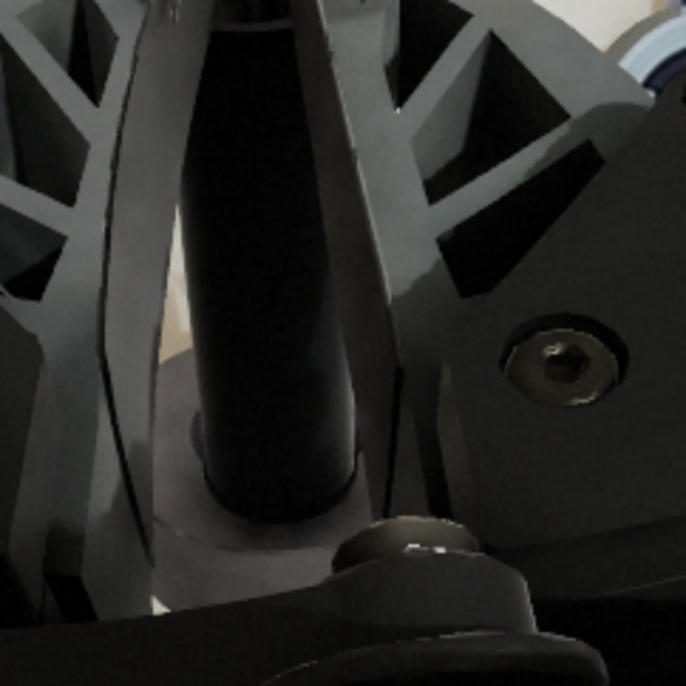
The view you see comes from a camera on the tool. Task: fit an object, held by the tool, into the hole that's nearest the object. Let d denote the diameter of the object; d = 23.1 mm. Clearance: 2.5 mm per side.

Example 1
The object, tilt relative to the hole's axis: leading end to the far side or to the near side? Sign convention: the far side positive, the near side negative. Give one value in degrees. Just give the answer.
-2

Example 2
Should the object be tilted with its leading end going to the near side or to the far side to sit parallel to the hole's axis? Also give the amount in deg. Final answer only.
far side, 2°
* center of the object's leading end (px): [281, 472]
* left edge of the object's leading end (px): [203, 475]

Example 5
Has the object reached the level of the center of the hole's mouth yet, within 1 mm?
yes
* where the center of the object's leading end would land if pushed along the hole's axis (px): [281, 475]
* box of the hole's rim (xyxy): [190, 373, 367, 489]
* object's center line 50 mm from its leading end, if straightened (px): [265, 223]
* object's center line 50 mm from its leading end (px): [264, 216]
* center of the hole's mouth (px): [278, 428]

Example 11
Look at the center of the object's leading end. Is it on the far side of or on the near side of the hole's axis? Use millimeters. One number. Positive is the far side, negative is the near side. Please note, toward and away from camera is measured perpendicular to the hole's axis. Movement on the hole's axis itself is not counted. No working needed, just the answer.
-11

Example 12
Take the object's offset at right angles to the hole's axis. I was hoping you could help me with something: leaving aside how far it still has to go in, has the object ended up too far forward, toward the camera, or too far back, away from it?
forward
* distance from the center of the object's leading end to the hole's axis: 11 mm
